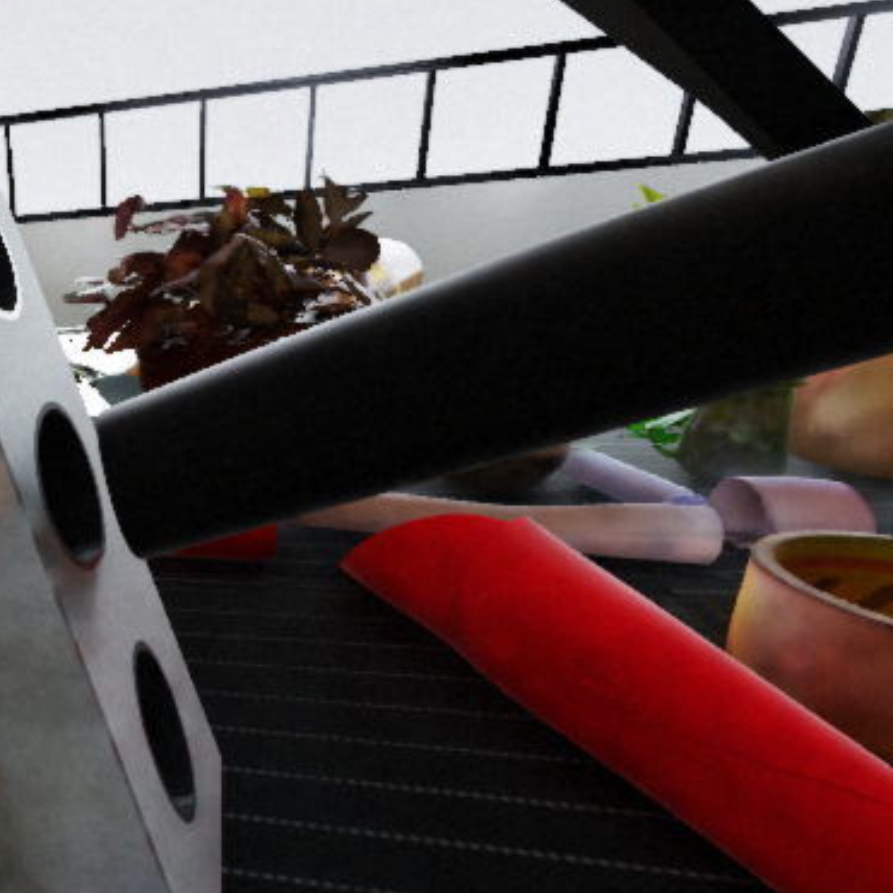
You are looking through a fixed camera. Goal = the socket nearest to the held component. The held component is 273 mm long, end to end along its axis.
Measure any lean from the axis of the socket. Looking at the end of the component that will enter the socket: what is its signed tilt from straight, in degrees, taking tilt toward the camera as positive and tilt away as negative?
-2°
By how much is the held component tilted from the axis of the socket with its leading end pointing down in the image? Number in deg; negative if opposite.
0
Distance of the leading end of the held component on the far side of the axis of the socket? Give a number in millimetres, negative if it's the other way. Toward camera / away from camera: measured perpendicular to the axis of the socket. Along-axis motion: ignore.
2.1
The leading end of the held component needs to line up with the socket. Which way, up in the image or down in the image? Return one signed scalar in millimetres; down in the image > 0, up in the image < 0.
-3.5
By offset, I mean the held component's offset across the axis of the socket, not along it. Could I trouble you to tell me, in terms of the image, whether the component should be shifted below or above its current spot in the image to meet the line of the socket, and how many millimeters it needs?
Above, 3.5 mm
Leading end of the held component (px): (121, 481)
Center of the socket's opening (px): (71, 481)
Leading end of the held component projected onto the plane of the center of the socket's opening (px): (79, 495)
